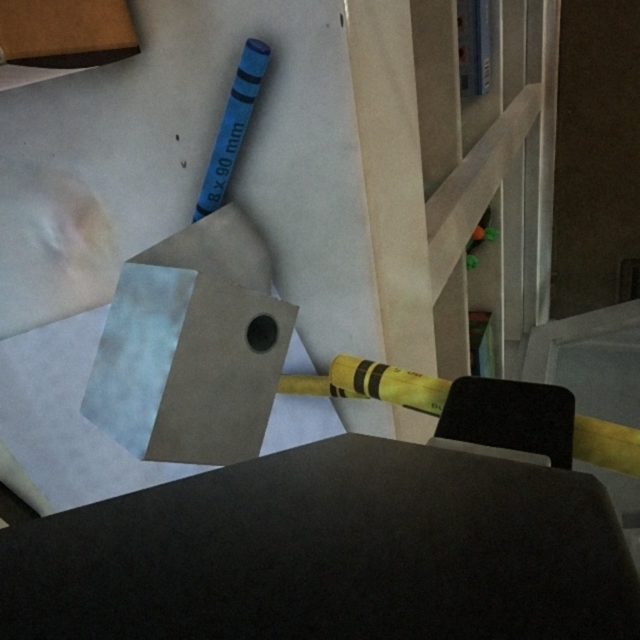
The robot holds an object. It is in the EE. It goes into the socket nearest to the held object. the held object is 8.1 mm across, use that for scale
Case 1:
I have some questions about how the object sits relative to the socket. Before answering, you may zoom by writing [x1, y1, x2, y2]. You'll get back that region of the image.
[240, 250, 510, 520]
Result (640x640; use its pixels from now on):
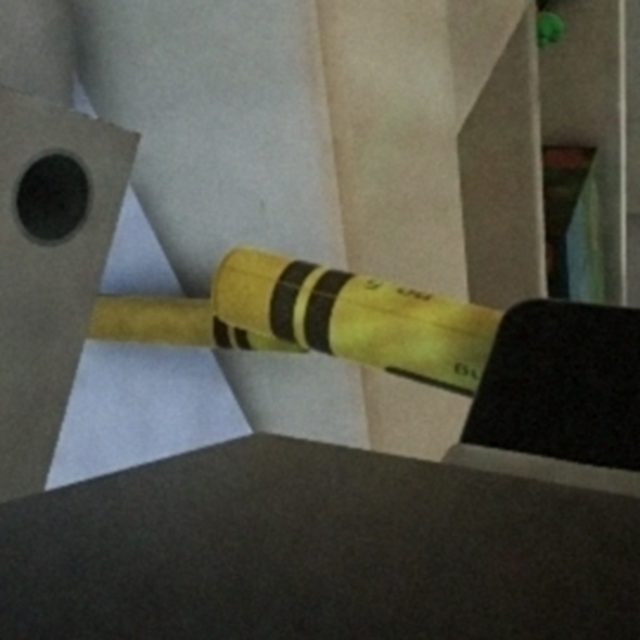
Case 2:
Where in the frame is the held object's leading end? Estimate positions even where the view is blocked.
(232, 283)
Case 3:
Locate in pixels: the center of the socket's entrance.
(53, 197)
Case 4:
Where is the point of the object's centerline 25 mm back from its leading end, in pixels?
(459, 347)
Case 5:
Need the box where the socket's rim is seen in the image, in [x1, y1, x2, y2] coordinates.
[17, 154, 88, 240]
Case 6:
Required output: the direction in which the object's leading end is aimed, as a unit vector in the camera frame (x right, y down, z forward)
[-0.80, -0.18, 0.57]
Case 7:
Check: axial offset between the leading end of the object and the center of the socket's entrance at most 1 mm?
No
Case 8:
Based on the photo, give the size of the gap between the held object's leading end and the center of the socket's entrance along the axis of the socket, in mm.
17.4 mm
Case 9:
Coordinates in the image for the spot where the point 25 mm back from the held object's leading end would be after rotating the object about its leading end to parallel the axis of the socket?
(428, 338)
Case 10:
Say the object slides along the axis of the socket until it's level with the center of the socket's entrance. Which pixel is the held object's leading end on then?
(126, 253)
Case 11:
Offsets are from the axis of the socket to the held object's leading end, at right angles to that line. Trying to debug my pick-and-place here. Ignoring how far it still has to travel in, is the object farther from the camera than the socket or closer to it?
Farther
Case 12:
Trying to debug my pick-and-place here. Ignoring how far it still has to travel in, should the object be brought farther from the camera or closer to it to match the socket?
Closer
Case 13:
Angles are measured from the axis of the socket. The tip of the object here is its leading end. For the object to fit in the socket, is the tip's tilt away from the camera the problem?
No
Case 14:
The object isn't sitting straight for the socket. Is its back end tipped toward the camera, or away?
Away
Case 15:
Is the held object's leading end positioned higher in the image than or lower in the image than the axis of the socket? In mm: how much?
Lower, 3.9 mm
